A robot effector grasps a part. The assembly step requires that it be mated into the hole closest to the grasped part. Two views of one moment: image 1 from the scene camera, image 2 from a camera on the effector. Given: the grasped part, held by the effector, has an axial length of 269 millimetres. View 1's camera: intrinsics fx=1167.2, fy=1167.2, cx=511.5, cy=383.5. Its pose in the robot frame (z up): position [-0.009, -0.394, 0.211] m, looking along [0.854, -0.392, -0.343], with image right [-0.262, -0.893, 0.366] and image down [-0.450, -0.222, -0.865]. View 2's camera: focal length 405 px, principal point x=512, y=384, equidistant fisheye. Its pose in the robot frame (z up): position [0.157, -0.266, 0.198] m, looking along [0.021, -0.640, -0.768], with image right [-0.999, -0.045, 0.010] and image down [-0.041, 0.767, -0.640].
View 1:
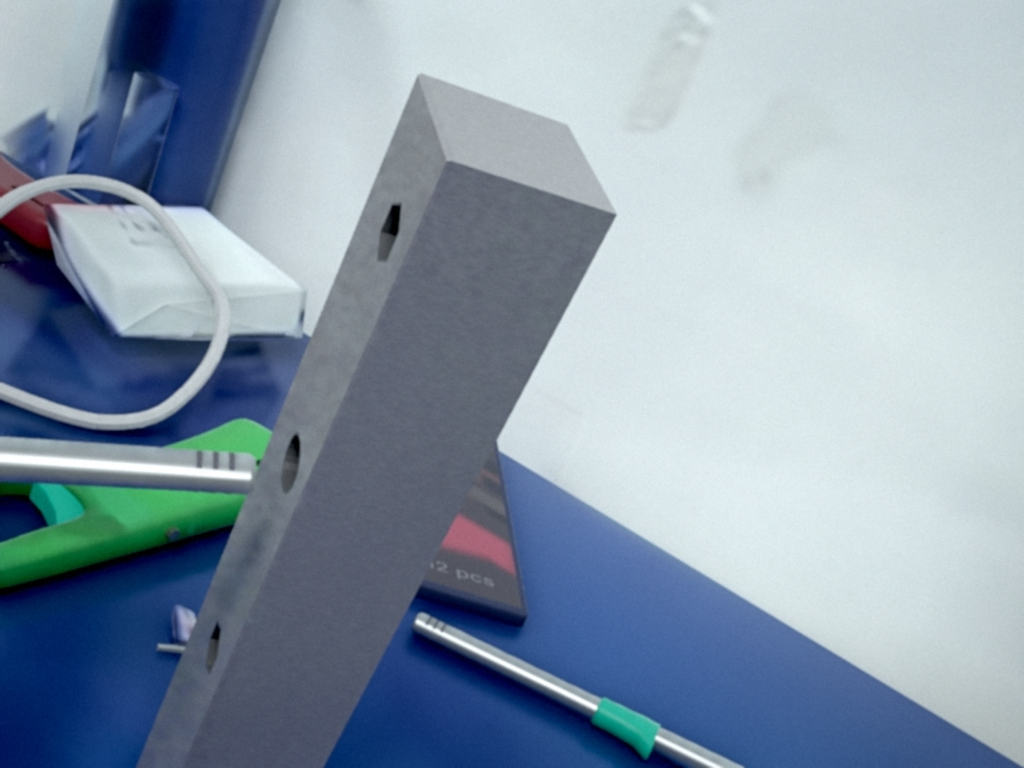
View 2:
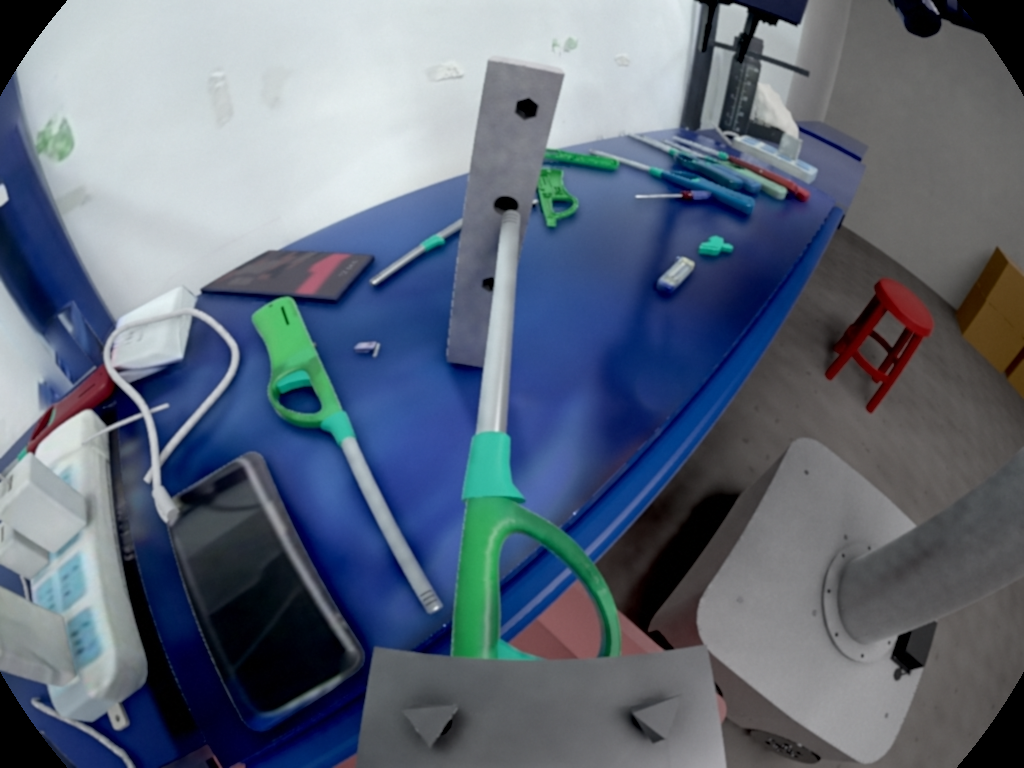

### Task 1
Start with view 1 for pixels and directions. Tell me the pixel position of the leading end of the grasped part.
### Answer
x=254, y=475
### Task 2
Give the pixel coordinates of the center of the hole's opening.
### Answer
x=291, y=463
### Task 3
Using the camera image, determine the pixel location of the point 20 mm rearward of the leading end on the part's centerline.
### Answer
x=130, y=470
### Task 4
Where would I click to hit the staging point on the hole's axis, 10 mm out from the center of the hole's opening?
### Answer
x=234, y=452
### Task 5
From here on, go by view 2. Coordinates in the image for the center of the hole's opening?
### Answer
x=506, y=205
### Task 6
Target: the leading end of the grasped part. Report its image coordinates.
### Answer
x=511, y=214
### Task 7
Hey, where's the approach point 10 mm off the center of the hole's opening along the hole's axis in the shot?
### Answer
x=504, y=214
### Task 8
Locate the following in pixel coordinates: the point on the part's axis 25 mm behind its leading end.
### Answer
x=510, y=249
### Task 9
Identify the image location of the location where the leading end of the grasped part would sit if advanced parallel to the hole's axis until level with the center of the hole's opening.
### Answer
x=512, y=209
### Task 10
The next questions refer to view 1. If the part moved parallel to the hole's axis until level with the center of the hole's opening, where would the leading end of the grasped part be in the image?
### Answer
x=289, y=482
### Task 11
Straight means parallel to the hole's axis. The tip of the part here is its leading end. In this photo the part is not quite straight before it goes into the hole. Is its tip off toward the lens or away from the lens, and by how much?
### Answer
Toward the lens, 4°
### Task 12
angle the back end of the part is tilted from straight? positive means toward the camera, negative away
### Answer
-4°
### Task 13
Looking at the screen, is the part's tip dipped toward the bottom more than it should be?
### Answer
No
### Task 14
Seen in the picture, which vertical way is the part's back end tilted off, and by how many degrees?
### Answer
Down, 9°
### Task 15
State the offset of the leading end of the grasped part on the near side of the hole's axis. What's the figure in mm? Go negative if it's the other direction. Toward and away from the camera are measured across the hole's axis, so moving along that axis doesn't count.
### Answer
1.6
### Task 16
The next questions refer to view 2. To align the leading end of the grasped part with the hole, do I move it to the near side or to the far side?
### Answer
Near side
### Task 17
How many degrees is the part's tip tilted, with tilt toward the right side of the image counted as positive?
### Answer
-2°
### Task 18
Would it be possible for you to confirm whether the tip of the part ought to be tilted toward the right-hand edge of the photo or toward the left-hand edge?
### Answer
It ought to be tilted toward the right-hand edge.
